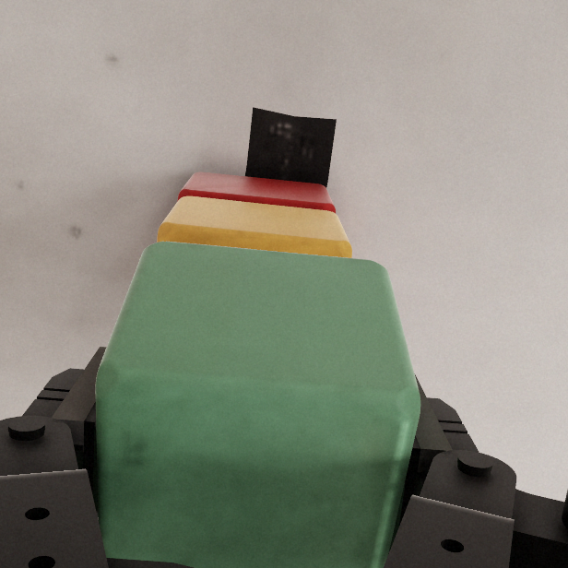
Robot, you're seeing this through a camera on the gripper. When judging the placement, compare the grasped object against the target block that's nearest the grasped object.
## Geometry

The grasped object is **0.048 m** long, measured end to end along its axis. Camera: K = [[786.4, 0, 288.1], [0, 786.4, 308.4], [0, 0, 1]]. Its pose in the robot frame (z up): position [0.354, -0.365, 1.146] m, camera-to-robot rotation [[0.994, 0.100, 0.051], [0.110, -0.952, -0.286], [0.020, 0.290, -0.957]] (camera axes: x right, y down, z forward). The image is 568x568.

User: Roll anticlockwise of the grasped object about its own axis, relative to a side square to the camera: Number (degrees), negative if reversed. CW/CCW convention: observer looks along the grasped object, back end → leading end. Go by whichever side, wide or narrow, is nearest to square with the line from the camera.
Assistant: -2
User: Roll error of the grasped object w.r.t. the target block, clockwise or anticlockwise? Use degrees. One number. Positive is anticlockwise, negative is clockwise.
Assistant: 1
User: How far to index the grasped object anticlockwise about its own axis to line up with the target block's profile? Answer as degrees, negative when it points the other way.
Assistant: -1
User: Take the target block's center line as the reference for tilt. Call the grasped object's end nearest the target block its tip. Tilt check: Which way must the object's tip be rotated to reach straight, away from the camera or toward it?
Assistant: The tip must be rotated 12° away from the camera.
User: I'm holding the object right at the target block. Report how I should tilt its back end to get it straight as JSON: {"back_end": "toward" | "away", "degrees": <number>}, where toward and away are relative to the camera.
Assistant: {"back_end": "toward", "degrees": 12}
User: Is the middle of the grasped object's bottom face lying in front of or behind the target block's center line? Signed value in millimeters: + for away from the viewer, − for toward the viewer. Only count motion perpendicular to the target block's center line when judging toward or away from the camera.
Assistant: -5.4
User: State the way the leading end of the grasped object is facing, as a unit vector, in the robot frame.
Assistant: [-0.01, 0.21, -0.98]
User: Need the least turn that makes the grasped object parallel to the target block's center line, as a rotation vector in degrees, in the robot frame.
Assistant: [-12, 0, 0]
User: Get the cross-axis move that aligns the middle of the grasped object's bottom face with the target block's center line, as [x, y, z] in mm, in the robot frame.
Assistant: [-2.7, -5.4, 0.0]
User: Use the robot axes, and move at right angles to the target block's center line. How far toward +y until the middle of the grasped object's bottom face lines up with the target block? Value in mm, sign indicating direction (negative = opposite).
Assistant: -5.4
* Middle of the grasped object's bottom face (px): (258, 350)
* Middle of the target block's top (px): (247, 328)
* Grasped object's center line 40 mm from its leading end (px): (250, 478)
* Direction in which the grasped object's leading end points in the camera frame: [0.00, -0.49, 0.87]
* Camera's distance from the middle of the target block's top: 19.6 cm
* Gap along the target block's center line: 30.4 mm
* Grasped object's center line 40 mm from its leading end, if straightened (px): (253, 434)
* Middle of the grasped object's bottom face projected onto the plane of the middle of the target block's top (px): (260, 308)
